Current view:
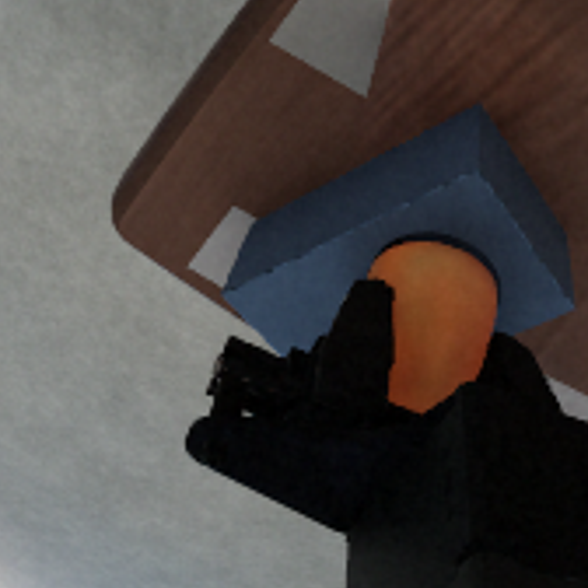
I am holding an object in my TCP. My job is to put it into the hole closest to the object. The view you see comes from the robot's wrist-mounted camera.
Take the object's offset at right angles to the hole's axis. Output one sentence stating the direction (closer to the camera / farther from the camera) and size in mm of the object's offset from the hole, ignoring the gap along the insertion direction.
The object is 4.2 mm closer to the camera.
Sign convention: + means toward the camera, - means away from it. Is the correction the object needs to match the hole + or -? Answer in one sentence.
The correction is -.
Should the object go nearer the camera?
No
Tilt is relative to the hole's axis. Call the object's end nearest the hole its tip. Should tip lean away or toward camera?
away
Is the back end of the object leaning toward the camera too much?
No
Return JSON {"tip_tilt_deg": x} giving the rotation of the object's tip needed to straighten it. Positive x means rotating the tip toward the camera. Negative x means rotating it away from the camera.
{"tip_tilt_deg": -8.1}
